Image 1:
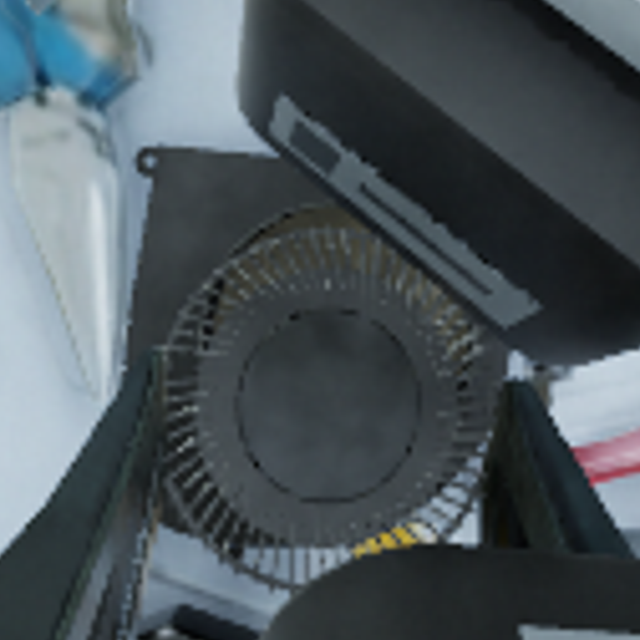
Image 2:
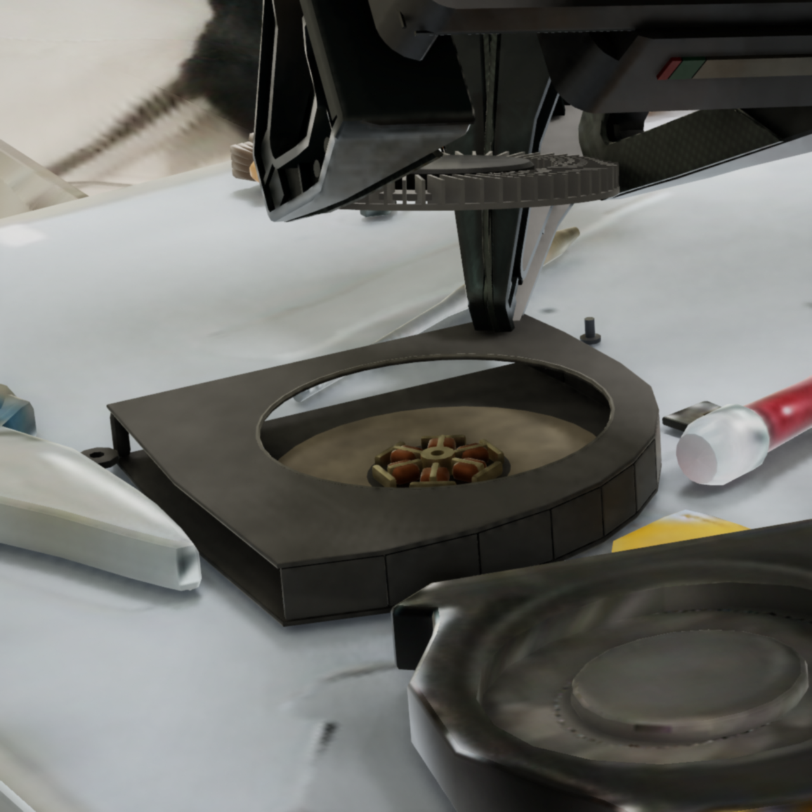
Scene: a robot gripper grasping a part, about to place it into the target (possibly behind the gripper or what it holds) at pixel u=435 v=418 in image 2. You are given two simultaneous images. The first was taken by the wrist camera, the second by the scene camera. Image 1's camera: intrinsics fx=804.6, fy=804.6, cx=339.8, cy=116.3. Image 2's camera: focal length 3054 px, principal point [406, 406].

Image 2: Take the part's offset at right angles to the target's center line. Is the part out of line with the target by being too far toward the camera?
Yes
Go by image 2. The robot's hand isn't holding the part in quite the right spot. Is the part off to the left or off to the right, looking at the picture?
It's off to the right.
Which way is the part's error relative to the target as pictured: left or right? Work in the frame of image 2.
Right
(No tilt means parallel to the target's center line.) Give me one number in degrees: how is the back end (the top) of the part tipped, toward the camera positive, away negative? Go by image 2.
-13°
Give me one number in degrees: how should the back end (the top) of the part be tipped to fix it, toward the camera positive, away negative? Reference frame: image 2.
+13°
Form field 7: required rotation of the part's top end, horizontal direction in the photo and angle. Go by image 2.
Left, 3°
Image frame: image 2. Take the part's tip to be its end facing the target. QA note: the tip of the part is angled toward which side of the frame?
Left
